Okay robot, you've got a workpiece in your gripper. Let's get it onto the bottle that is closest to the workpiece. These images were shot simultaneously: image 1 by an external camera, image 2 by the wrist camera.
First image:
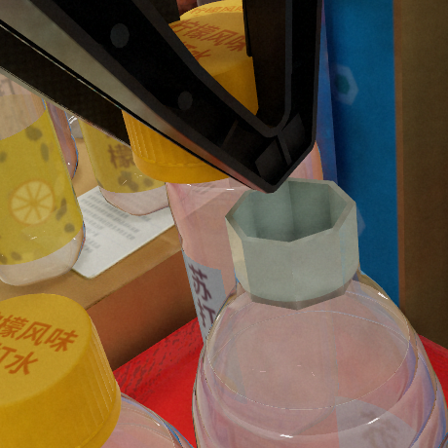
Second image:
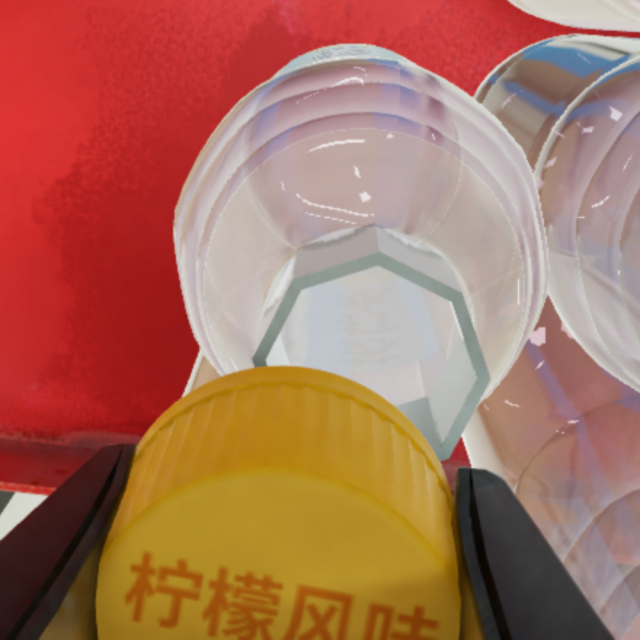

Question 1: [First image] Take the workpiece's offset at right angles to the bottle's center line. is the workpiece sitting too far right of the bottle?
no
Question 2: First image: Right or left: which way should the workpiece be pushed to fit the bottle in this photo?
It should be pushed to the right.
